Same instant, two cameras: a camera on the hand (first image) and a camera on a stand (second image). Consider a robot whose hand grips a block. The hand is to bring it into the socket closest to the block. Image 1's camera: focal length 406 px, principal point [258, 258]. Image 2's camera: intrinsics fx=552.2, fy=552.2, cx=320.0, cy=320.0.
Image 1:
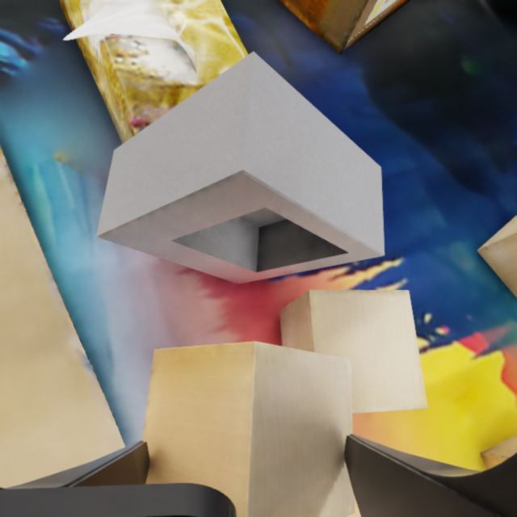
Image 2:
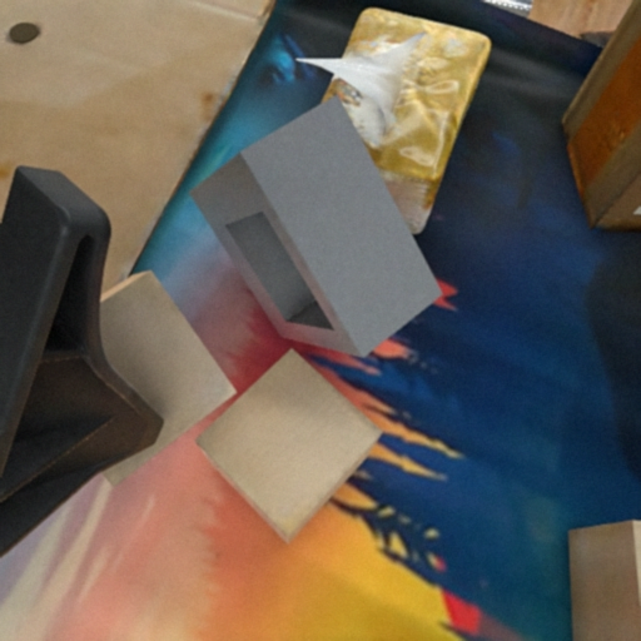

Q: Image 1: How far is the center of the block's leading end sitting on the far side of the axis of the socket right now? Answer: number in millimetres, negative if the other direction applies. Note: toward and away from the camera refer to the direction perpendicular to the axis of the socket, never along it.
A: -6.2

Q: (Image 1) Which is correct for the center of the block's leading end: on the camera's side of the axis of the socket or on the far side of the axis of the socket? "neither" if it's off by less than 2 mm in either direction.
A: camera's side

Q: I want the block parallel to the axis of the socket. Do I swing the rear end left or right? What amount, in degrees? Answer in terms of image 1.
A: left, 1 degree

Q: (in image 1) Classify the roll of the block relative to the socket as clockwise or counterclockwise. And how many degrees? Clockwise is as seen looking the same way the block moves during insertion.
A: 0 degrees

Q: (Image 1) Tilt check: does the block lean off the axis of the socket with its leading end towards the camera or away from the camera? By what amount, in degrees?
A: 0 degrees
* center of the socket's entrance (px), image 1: [259, 246]
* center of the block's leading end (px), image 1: [252, 354]
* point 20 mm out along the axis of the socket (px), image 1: [257, 287]
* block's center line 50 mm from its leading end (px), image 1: [245, 488]
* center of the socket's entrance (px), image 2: [275, 273]
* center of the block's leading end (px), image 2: [181, 328]
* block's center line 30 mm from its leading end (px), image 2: [121, 370]
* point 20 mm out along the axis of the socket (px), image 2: [241, 297]
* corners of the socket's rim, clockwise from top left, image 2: [224, 225], [262, 210], [335, 330], [285, 321]
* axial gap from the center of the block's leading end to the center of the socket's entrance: 50.7 mm
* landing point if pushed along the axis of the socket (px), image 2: [273, 265]
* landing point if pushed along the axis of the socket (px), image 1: [260, 242]

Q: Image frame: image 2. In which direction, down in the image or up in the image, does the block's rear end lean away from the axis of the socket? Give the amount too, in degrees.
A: 0 degrees

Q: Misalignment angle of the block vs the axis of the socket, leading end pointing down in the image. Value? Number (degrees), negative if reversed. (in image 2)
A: 0
